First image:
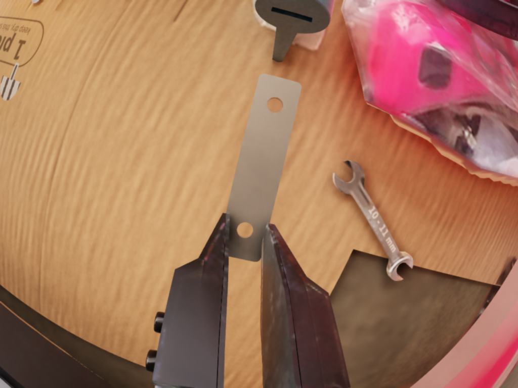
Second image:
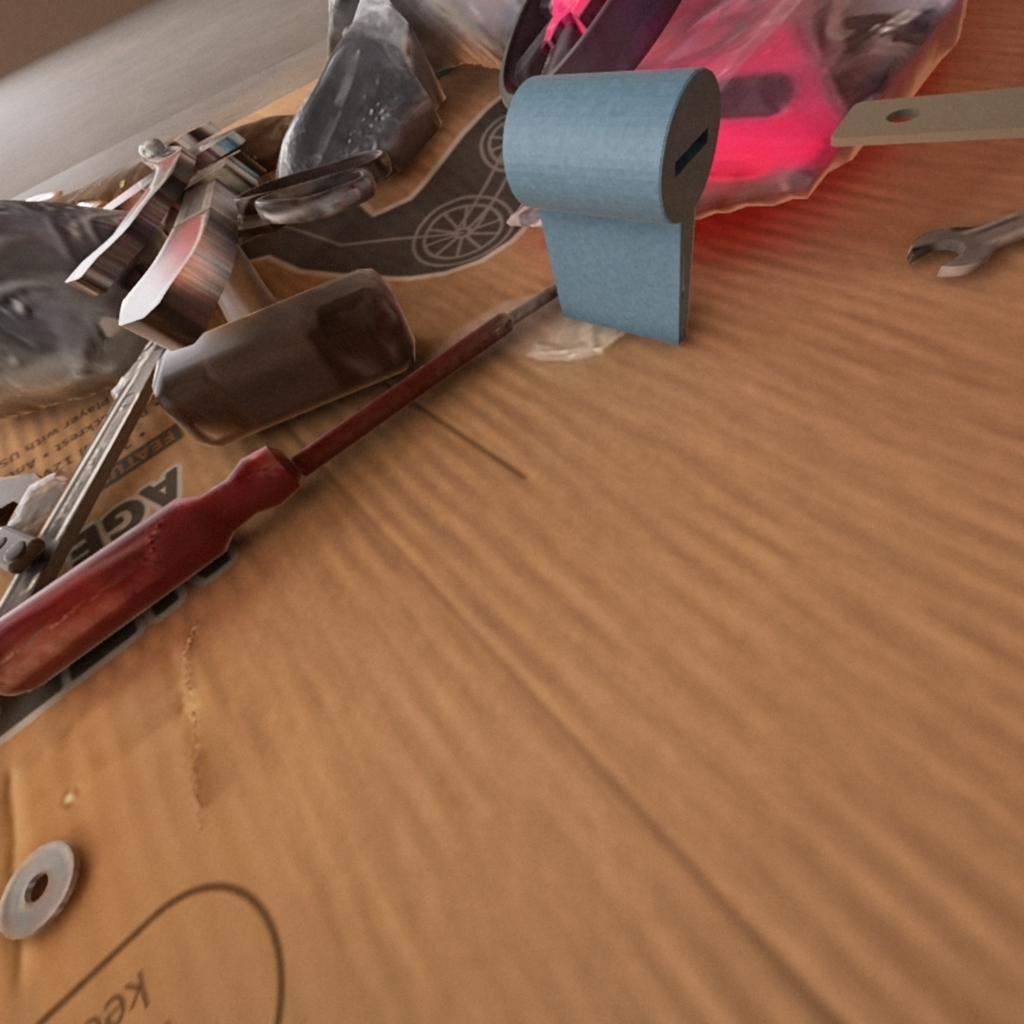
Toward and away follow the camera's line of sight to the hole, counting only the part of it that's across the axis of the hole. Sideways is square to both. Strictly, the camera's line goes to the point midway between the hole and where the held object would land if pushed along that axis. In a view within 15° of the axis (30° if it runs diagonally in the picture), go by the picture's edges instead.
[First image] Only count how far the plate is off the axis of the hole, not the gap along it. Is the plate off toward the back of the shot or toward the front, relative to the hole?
Toward the front
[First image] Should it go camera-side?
No.
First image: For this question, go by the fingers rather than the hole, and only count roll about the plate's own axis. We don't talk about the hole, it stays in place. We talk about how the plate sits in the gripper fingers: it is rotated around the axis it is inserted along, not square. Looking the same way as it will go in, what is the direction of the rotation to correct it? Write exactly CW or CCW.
CW
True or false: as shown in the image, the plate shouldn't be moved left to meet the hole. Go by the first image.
False
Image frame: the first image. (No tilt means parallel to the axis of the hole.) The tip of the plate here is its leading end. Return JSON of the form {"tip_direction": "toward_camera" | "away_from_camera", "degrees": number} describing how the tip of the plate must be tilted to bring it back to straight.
{"tip_direction": "toward_camera", "degrees": 4}
